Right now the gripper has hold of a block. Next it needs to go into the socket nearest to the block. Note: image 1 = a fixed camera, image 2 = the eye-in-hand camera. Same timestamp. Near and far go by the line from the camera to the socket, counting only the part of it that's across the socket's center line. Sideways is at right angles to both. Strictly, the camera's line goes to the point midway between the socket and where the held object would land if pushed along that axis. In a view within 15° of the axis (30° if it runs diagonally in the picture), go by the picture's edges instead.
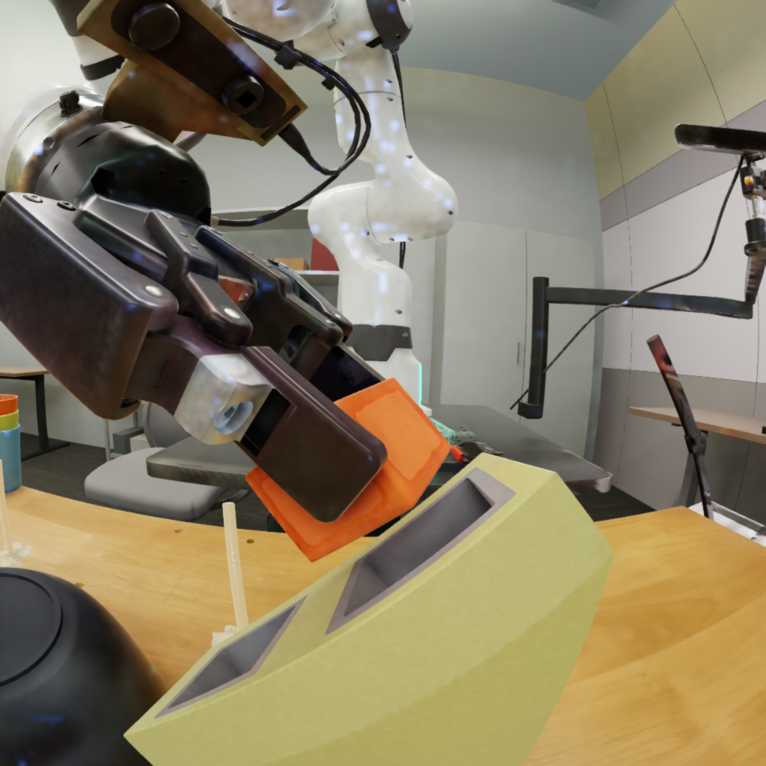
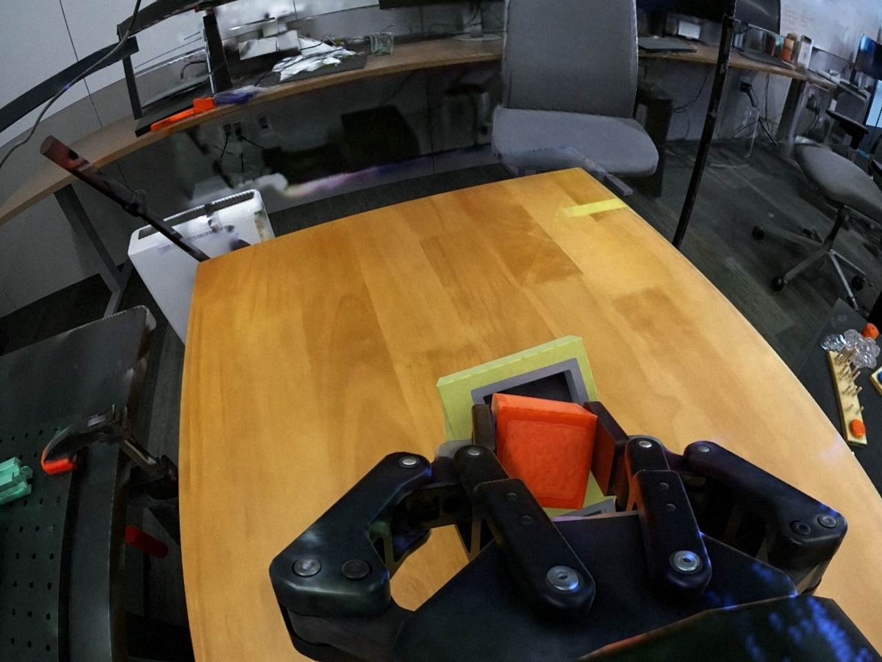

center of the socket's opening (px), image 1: (416, 538)
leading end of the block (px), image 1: (385, 505)
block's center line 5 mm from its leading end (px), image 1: (374, 491)
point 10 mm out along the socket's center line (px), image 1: (392, 509)
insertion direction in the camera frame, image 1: [0.64, 0.76, -0.14]
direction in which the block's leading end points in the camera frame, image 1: [0.62, 0.78, -0.10]
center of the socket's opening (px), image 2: (539, 425)
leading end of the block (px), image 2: (529, 441)
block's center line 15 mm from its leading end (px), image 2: (536, 450)
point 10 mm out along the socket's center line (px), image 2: (543, 431)
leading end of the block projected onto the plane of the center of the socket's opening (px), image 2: (525, 434)
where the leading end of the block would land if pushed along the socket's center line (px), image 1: (411, 534)
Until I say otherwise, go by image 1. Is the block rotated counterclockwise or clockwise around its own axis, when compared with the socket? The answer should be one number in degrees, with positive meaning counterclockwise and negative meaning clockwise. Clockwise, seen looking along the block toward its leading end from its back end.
-25.4
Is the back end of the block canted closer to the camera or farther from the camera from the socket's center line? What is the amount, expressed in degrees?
2.6° closer
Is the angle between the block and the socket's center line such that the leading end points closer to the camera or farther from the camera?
farther
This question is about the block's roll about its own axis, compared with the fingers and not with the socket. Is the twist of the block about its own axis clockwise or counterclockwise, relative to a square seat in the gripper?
clockwise
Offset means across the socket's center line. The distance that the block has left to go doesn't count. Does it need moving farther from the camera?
No.
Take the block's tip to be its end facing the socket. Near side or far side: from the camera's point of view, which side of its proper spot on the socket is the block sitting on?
Far side
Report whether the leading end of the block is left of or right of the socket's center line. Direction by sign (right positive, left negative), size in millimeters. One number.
-0.4
